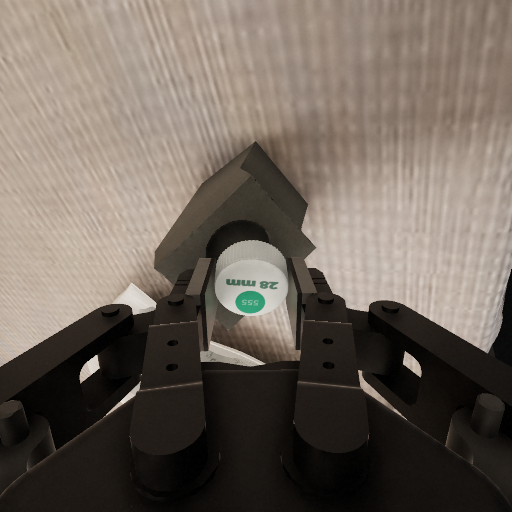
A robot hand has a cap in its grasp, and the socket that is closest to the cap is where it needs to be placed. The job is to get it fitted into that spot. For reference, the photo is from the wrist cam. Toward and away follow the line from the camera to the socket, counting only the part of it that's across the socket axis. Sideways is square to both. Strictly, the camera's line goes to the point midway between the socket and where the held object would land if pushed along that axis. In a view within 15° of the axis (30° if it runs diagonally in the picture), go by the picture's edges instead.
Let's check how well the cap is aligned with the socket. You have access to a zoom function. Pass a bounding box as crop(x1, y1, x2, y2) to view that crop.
crop(160, 180, 300, 320)
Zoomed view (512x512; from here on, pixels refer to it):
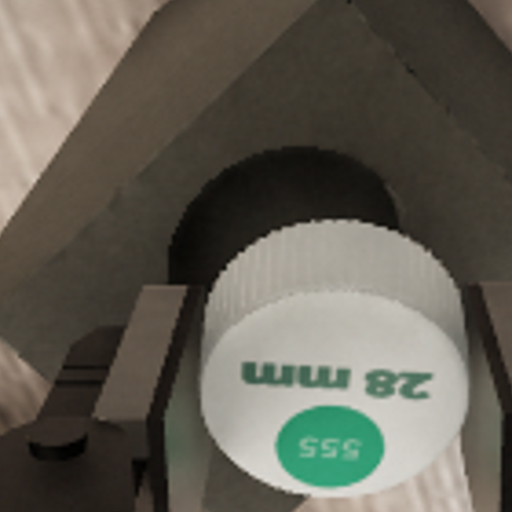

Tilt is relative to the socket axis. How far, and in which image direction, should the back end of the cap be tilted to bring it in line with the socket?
18° to the right

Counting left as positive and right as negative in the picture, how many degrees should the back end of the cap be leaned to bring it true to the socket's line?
-18°

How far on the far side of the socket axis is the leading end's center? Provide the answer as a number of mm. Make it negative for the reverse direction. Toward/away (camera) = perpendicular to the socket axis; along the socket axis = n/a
+2.9

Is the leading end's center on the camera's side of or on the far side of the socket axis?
Far side

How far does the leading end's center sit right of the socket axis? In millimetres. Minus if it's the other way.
+0.5

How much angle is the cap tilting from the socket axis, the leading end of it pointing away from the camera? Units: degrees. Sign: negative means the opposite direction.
-7

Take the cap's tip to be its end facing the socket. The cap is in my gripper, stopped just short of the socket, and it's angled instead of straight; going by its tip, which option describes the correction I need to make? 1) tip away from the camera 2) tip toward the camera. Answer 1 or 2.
1

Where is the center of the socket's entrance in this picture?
(294, 271)

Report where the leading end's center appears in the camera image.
(334, 329)

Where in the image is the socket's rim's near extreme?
(229, 166)

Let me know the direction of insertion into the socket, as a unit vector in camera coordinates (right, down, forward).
[-0.23, -0.33, 0.92]

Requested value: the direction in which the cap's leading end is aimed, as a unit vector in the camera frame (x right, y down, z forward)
[-0.02, -0.56, 0.83]

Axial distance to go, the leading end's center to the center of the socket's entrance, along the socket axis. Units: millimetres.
15.2 mm

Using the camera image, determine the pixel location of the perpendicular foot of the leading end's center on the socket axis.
(319, 312)
